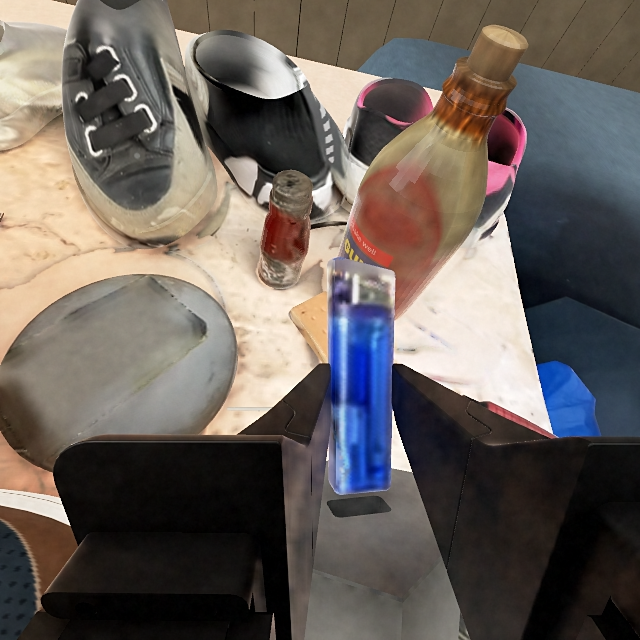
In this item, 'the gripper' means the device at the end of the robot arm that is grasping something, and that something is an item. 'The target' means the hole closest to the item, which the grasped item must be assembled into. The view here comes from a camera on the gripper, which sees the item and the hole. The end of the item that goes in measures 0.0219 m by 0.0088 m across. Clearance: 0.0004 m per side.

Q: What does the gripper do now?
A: Roll the item 2 deg anticlockwise, as seen from its rear end. Then slide it straight in.
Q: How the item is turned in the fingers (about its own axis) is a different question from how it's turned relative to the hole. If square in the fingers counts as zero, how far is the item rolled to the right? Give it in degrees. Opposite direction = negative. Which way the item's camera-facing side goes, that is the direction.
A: 9
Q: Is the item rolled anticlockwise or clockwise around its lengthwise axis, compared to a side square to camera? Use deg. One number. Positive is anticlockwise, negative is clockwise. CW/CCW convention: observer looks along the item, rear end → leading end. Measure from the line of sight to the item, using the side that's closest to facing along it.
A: 16
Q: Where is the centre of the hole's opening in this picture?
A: [358, 506]
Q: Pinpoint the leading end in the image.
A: [359, 487]
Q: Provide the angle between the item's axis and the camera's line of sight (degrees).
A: 58 deg
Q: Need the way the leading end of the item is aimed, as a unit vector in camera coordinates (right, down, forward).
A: [0.00, 1.00, 0.07]
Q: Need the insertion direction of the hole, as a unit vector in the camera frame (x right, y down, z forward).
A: [-0.03, 1.00, 0.08]
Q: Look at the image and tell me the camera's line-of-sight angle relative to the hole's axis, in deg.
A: 55 deg
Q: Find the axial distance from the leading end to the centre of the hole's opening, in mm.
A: 7.4 mm
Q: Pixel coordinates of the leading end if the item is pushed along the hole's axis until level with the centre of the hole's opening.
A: [358, 506]
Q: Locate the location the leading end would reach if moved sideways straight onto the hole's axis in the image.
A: [359, 486]
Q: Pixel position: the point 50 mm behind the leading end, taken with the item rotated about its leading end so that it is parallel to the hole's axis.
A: [364, 351]
